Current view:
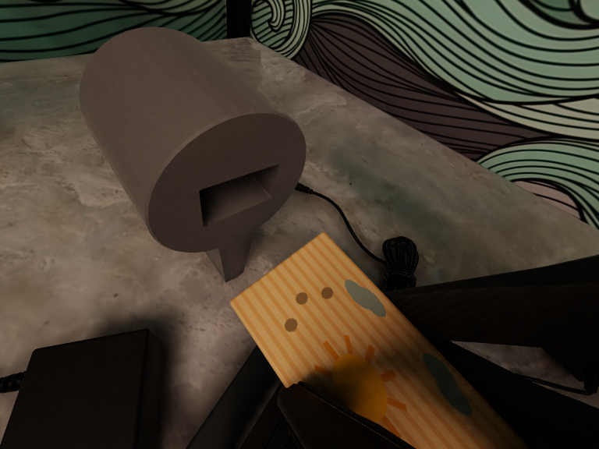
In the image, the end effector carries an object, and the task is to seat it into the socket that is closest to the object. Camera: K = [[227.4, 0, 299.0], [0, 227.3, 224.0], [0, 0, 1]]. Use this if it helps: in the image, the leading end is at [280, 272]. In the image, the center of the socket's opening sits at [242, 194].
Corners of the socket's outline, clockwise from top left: [198, 190], [279, 163], [271, 198], [203, 227]
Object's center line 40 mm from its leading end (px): [395, 416]
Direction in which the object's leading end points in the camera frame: [-0.64, -0.70, 0.33]
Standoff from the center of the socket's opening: 31.7 mm
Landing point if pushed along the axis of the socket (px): [219, 195]
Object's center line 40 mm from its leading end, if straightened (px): [395, 416]

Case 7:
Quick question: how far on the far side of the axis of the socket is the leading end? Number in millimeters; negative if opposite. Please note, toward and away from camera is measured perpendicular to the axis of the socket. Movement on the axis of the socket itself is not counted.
-7.2

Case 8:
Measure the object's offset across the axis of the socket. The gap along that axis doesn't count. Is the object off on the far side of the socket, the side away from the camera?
No

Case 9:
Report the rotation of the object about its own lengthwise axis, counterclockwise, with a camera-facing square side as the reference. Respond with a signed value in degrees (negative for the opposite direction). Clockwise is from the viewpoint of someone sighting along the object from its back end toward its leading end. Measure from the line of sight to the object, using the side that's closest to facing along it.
-10.4

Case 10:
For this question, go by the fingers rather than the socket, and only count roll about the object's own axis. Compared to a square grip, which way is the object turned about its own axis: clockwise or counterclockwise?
Counterclockwise

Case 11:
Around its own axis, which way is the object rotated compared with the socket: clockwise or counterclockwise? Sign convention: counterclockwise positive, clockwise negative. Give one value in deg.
13.6

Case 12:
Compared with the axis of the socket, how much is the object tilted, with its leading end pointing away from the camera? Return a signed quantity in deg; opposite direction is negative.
-0.1
